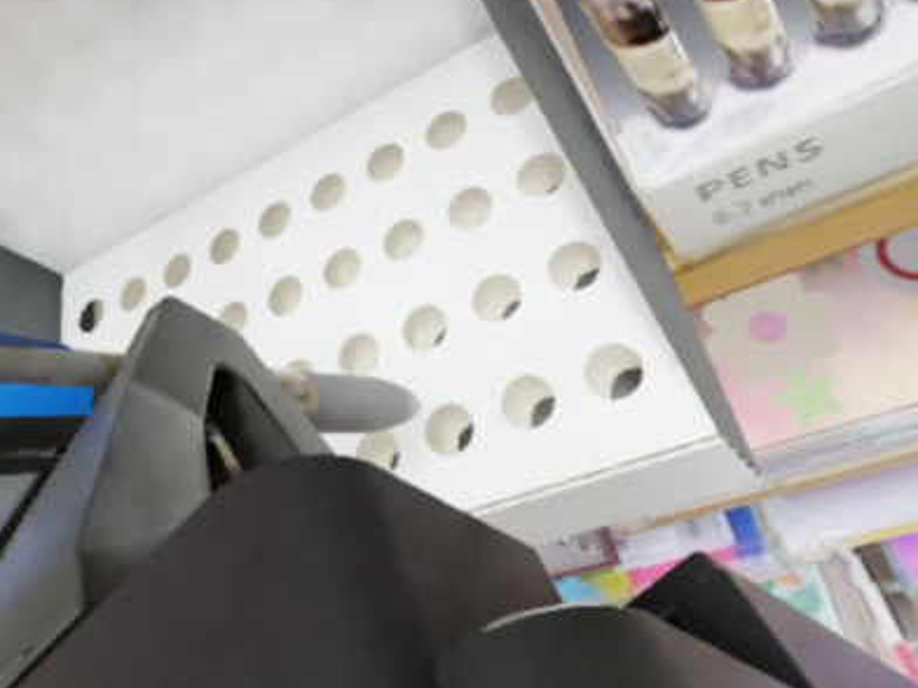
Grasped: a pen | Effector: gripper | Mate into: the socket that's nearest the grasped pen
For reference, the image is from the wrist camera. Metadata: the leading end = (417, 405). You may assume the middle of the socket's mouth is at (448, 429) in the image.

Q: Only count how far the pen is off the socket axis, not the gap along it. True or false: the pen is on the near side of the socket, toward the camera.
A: False

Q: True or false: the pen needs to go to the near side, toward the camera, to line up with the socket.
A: True

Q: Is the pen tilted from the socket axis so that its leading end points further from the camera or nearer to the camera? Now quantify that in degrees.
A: Further, 9°

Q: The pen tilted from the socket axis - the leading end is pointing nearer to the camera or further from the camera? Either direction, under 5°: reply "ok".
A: Further

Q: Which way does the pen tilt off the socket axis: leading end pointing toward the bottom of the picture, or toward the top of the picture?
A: Up
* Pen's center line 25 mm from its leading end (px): (361, 404)
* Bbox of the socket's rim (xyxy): [424, 403, 473, 456]
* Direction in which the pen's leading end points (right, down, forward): [0.55, 0.18, 0.82]
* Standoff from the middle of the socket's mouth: 11.7 mm
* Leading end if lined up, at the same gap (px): (424, 416)
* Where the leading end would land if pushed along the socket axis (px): (442, 419)
